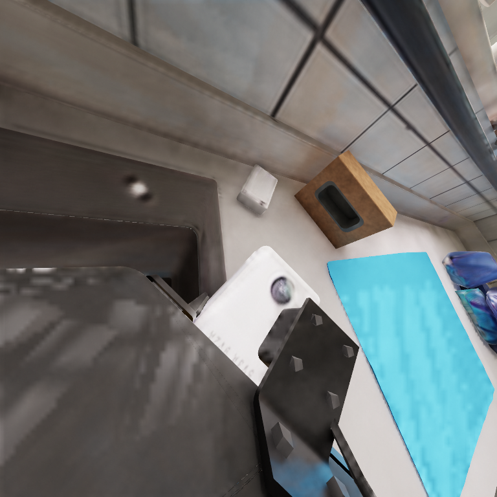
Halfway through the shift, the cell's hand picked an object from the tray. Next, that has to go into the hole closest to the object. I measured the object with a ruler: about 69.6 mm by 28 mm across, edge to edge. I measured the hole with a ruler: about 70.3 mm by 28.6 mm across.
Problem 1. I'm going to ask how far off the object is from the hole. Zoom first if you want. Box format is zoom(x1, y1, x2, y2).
zoom(160, 110, 410, 360)
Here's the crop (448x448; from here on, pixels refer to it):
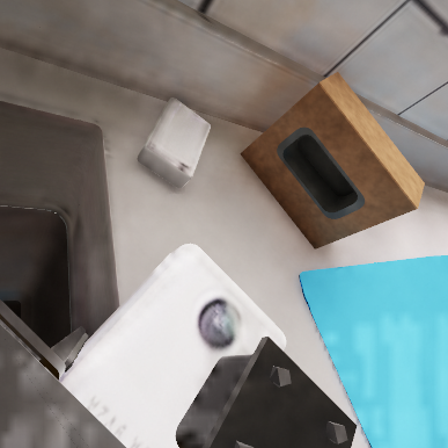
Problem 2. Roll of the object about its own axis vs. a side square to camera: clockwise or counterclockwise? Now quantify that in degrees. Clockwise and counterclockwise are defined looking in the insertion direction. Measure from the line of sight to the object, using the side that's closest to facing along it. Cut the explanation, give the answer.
19° clockwise
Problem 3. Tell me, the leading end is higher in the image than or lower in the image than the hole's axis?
Higher
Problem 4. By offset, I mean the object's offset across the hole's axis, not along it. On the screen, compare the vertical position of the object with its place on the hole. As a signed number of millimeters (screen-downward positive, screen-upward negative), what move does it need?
+2.7 mm
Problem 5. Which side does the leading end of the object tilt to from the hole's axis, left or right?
Right
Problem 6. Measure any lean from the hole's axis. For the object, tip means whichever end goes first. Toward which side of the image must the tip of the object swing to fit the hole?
Left
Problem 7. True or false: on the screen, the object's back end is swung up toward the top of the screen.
False
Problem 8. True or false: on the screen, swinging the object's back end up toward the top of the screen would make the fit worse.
False
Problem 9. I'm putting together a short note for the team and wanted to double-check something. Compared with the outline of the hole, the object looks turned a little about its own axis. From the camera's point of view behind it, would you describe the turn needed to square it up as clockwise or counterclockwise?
Clockwise
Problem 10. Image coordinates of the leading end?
(231, 290)
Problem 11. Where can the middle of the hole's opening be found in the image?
(318, 175)
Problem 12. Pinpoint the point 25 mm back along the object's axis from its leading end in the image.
(201, 328)
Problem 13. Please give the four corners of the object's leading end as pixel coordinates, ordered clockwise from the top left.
(180, 250), (196, 240), (289, 335), (262, 332)
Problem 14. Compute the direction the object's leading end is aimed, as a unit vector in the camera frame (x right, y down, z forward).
[0.66, -0.67, 0.35]
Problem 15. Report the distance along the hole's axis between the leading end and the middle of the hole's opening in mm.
161.3 mm
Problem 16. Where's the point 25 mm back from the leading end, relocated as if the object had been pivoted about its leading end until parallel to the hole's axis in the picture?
(204, 322)
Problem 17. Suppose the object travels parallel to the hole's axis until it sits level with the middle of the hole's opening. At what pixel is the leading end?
(326, 174)
